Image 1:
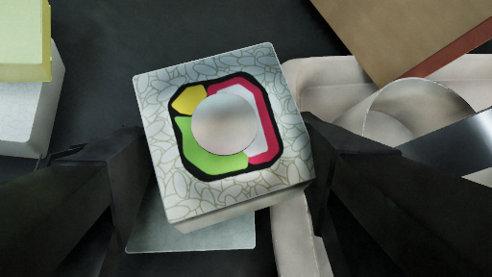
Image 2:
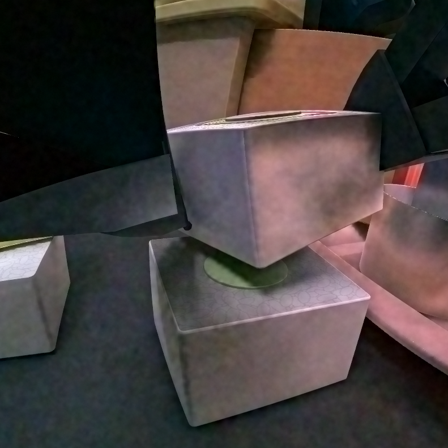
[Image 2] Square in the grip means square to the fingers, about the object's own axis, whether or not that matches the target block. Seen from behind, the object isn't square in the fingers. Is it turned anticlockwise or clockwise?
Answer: anticlockwise

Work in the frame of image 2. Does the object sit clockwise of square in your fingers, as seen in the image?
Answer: No

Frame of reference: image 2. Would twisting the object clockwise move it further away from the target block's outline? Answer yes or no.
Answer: No

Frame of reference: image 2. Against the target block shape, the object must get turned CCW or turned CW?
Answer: CW

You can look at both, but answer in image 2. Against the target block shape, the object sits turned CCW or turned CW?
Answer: CCW

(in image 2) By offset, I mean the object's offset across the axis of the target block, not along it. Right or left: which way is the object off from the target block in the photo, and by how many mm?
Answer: Right, 3.6 mm

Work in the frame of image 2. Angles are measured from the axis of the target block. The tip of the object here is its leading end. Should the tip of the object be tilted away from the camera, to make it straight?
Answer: No

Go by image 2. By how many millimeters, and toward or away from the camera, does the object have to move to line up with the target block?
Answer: 12.0 mm toward the camera.

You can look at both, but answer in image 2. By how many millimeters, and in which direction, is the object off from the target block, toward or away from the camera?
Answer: 12.0 mm away from the camera

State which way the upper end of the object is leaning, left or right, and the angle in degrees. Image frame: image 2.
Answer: Left, 13 degrees

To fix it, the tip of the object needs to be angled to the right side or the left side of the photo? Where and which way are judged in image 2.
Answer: It needs to be angled to the left side.
